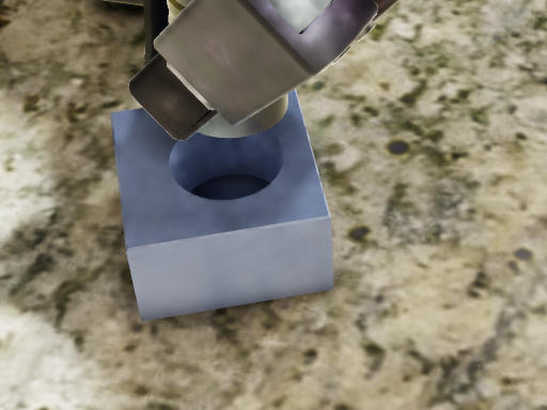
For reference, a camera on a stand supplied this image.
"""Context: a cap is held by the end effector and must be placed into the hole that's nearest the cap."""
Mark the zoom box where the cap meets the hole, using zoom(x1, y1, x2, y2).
zoom(90, 0, 350, 260)
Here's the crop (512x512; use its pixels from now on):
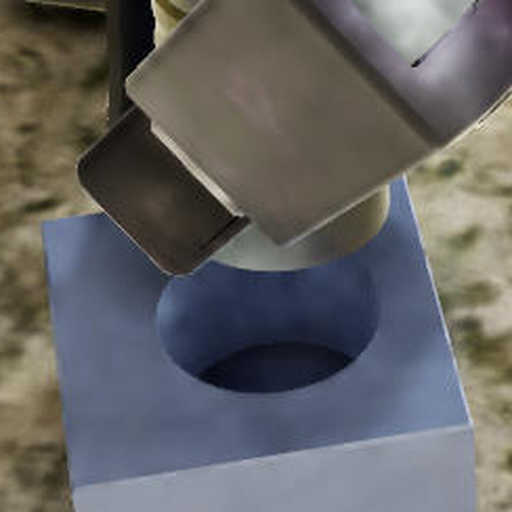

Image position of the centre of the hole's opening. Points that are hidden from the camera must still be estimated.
(268, 310)

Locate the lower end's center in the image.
(279, 205)

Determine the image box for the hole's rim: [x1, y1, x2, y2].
[156, 233, 381, 393]

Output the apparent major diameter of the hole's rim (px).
226

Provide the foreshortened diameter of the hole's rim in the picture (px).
159

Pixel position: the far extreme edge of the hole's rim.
(260, 233)

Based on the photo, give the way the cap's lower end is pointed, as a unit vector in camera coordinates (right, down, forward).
[0.02, 0.77, 0.64]

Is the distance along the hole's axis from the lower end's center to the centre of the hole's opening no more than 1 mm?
No

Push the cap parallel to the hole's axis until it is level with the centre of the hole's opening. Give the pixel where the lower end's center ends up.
(283, 245)

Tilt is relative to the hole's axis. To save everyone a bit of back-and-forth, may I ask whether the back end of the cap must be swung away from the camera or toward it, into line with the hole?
Toward

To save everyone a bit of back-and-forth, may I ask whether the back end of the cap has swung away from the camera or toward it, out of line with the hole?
Away

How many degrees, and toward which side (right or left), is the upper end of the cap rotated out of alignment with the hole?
3° to the right

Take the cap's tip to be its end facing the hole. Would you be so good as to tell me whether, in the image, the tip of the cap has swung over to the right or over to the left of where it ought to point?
It has swung 3° over to the left.

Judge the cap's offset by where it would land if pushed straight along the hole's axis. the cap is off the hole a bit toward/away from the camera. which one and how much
away, 13 mm
